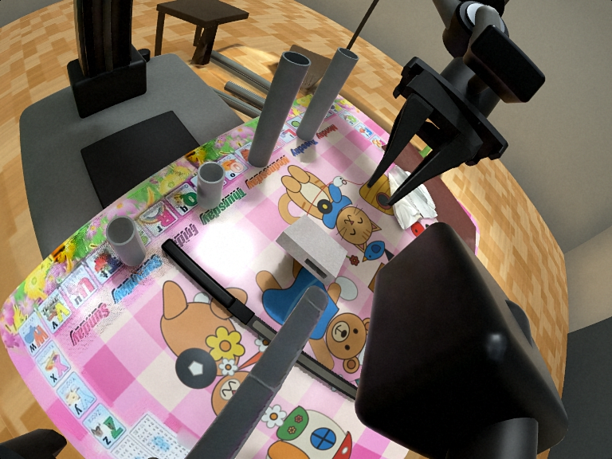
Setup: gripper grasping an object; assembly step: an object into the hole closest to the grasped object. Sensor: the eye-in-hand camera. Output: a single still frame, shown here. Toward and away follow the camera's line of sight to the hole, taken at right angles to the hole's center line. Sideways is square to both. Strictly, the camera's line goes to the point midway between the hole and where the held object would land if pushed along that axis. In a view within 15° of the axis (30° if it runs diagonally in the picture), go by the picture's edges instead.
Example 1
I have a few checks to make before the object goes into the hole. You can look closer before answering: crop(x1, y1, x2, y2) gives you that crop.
crop(240, 240, 380, 380)
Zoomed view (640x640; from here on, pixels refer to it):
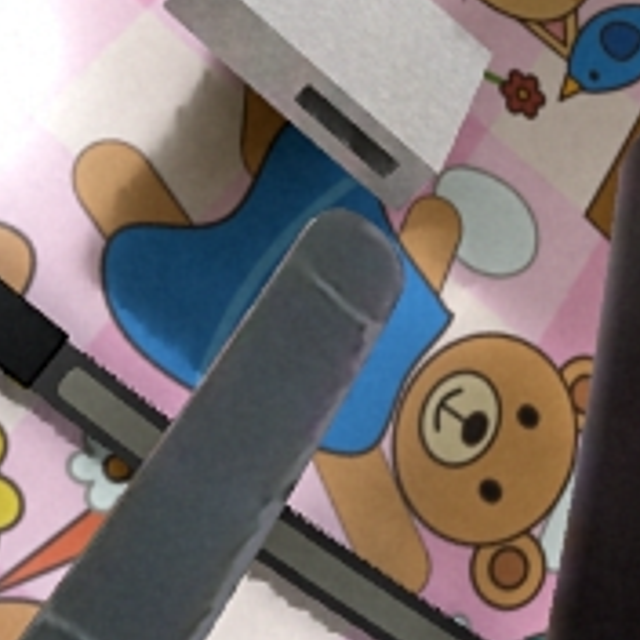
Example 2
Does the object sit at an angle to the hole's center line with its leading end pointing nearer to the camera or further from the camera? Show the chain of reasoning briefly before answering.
If it were straight, the object would be seen about 34° from end-on
It's seen about 48° from end-on
Its tail end leans 48 - 34 = 14° further from the camera, so its leading end points nearer to the camera
Answer: nearer
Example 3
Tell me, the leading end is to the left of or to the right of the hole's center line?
right
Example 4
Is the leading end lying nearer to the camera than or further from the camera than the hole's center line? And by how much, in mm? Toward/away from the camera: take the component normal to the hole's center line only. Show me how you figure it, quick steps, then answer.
Leading end at [373, 231], hole at [346, 132]
Gap along the axis ≈ 3.0 mm
Pushed straight in, it lands at [377, 222]
Its miss has a component of 63.4 px further from the camera
Scale that way ≈ 5.18 px/mm
Offset = 63.4 / 5.18 = 12.2 mm
Answer: further, 12.2 mm
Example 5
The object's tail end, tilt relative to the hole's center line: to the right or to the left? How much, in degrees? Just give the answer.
left, 2°
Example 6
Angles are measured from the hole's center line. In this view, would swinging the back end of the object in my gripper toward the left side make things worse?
Yes
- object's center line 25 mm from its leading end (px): [309, 335]
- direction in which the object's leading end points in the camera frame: [0.42, -0.47, 0.78]
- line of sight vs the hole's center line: 30°
